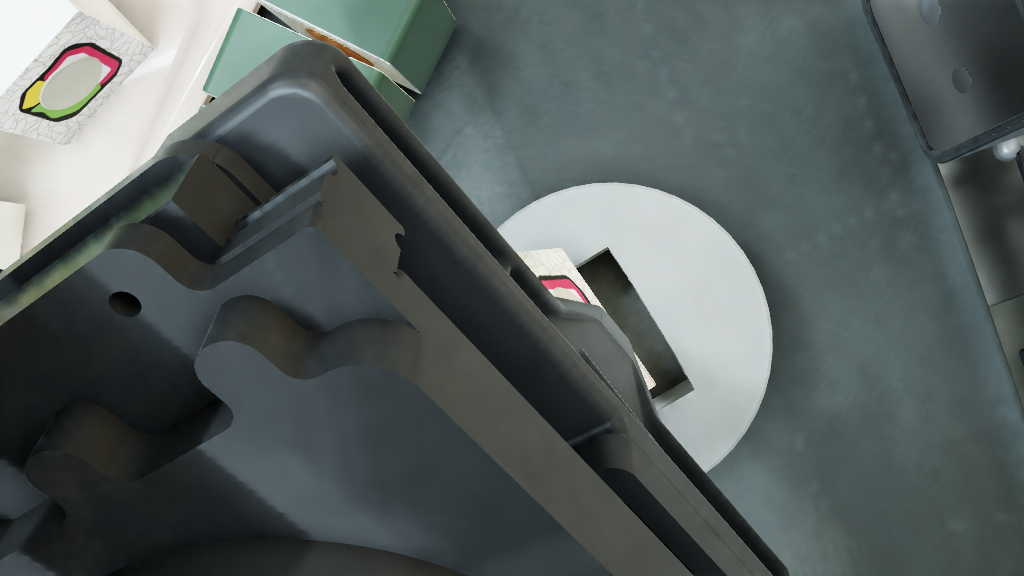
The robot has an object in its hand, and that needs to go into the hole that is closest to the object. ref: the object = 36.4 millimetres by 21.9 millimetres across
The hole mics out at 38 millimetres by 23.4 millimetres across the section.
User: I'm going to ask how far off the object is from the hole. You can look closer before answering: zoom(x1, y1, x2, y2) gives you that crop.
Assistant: zoom(310, 106, 780, 576)
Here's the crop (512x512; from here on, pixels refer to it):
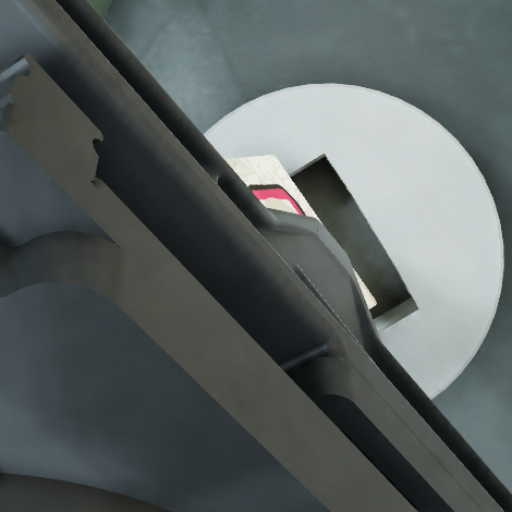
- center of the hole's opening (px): (325, 258)

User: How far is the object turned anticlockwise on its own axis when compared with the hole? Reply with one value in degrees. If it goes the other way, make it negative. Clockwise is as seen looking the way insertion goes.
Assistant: 5

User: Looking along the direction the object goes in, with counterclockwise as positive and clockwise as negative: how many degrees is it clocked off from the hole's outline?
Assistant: 5°

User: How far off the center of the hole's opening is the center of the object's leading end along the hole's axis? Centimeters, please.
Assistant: Unclear when looking along the axis: roughly 0.00 to 2.30 cm. A look from the side would settle it.
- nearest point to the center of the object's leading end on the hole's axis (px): (324, 260)
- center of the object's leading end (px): (285, 256)
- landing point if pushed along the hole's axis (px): (286, 254)
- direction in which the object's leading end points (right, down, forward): [0.38, -0.07, 0.92]

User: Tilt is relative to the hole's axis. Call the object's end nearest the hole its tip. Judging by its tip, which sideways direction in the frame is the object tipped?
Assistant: Right

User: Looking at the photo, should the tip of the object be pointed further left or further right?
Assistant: It should be pointed further left.
